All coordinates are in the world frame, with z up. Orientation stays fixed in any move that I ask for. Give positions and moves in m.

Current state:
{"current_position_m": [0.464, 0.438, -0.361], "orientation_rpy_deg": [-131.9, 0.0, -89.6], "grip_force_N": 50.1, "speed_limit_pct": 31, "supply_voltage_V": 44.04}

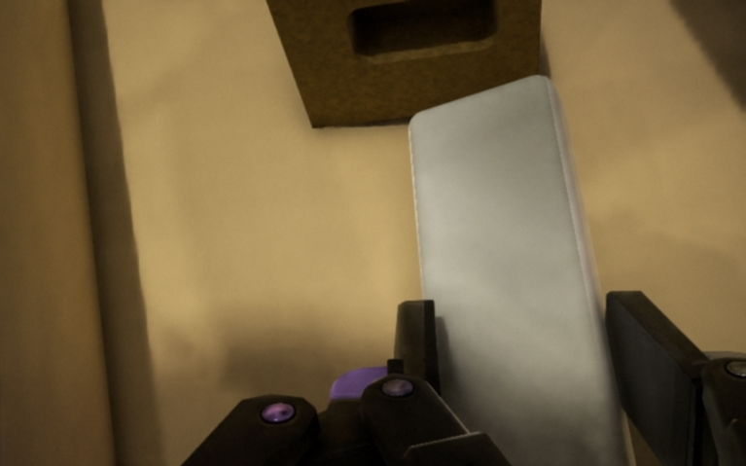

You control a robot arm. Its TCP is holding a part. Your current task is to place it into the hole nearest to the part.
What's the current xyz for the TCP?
[0.464, 0.438, -0.361]
